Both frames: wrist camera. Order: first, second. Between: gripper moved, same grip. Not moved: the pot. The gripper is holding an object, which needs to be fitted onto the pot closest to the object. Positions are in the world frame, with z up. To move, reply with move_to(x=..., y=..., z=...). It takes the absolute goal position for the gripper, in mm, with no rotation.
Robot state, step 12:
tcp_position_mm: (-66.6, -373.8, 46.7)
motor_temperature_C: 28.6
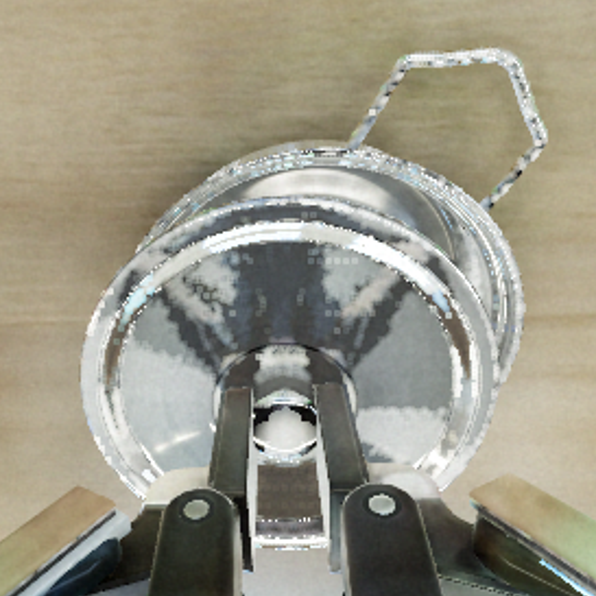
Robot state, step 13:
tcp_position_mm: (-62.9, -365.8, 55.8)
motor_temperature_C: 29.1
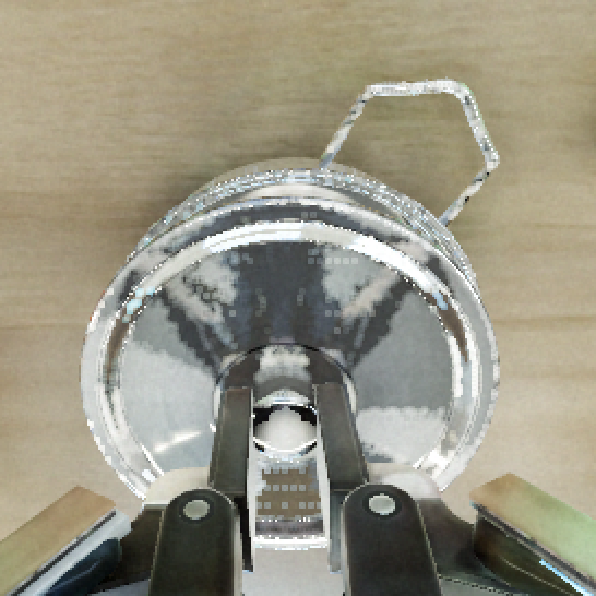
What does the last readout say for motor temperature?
29.1 C
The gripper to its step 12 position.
move_to(x=-66.6, y=-373.8, z=46.7)
